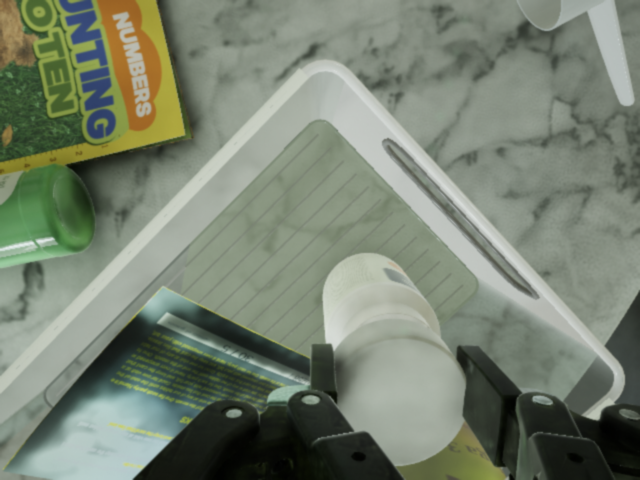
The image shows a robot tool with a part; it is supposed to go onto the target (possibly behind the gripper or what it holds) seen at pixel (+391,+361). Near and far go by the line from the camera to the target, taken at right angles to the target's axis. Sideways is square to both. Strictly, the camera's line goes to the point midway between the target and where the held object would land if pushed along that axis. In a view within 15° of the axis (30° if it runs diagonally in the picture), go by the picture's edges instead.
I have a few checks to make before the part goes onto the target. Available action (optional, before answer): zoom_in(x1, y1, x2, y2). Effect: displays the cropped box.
zoom_in(270, 240, 480, 450)
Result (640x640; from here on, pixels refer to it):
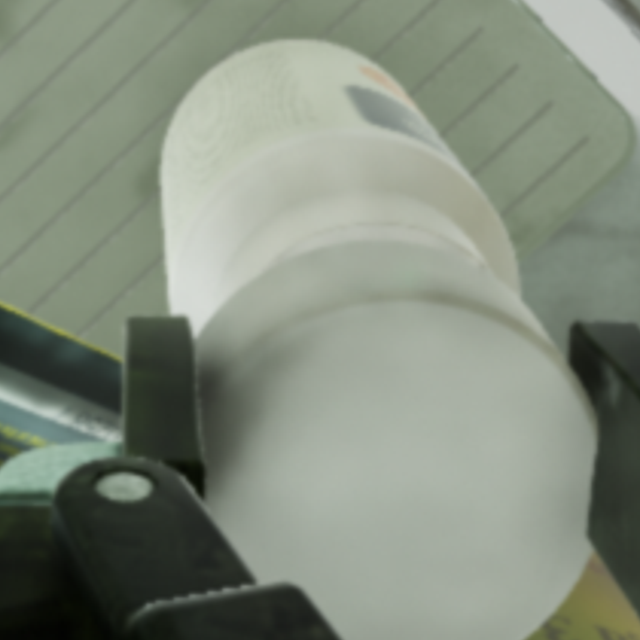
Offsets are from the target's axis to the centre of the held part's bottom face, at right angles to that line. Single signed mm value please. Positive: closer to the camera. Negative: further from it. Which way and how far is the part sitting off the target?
3.5
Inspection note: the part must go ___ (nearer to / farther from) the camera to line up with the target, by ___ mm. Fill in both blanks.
Farther from, 3.5 mm
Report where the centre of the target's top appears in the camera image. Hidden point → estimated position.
(370, 369)
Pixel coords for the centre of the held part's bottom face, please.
(366, 428)
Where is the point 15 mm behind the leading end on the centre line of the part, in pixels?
(391, 495)
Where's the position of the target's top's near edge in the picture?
(319, 230)
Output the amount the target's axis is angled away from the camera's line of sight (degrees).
26°
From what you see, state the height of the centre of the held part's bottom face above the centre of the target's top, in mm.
20.7 mm
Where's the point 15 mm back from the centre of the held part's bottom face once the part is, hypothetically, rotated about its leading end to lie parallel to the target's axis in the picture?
(390, 494)
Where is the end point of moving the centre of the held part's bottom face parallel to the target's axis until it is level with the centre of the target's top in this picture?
(341, 354)
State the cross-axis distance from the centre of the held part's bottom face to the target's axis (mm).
4.6 mm
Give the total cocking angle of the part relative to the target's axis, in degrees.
1°
